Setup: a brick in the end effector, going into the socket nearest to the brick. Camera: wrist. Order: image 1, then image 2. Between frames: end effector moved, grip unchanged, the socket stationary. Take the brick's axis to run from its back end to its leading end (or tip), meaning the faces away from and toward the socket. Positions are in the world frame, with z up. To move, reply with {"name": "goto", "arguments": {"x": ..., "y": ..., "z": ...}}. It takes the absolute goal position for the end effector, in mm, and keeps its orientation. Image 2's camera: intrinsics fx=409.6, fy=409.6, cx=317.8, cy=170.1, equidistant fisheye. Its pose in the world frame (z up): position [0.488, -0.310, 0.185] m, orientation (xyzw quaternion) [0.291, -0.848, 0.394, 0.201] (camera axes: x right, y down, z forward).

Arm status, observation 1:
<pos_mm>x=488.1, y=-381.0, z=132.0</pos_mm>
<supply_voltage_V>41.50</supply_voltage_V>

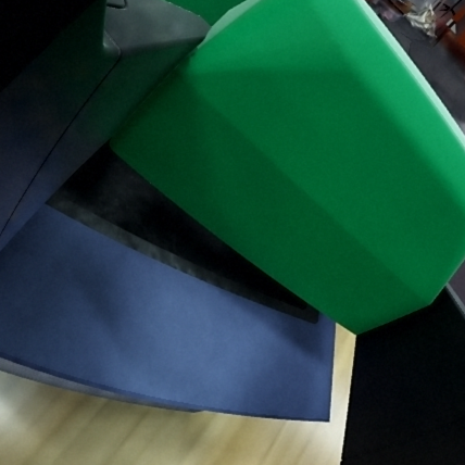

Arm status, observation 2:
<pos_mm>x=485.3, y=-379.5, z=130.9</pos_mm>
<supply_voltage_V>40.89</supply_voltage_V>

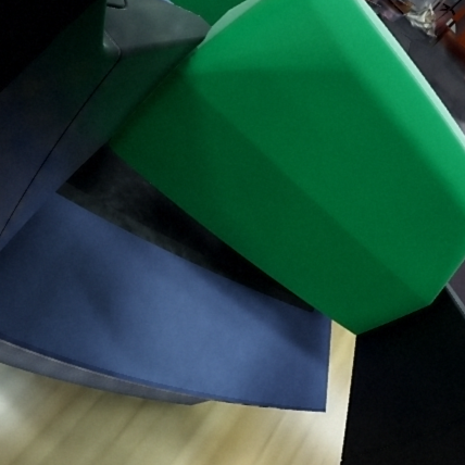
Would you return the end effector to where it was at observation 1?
{"name": "goto", "arguments": {"x": 488.1, "y": -381.0, "z": 132.0}}
